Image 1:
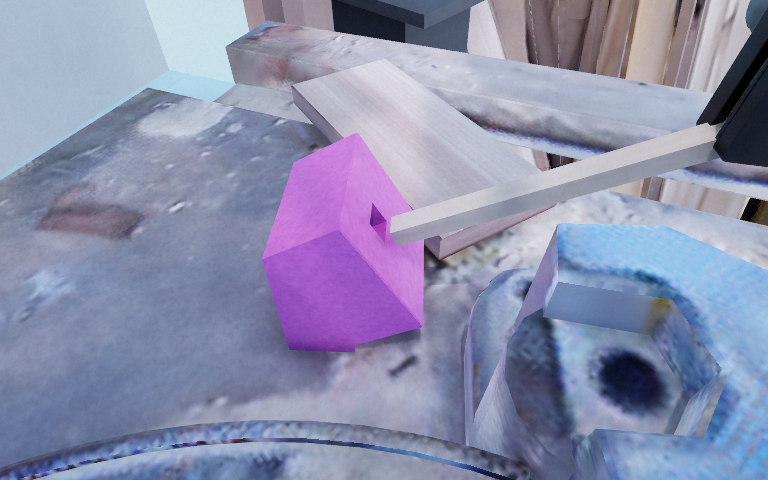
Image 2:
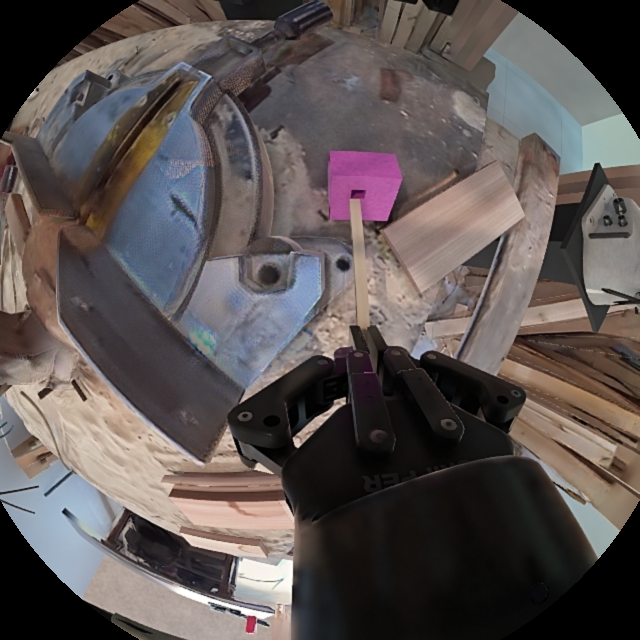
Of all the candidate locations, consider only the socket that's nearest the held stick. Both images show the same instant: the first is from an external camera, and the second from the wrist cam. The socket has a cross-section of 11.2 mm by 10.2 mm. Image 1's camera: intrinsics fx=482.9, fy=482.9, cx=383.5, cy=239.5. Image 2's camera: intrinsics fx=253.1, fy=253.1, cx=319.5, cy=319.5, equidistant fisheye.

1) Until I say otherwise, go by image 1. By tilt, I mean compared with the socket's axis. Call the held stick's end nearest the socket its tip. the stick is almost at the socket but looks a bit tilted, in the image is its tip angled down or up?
its tip is angled up.

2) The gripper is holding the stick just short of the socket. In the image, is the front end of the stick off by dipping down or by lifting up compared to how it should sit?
up

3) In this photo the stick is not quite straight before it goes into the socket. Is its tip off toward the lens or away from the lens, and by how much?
Toward the lens, 4°

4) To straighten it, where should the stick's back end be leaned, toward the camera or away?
It should be leaned toward the camera.

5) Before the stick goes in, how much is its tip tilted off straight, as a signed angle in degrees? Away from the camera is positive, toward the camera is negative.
-4°

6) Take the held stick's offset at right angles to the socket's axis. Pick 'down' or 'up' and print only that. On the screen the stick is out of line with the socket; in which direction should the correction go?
up

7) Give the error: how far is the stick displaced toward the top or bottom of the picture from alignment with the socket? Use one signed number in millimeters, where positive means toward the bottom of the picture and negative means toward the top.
+5.0 mm

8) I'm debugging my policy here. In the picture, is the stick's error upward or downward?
Downward
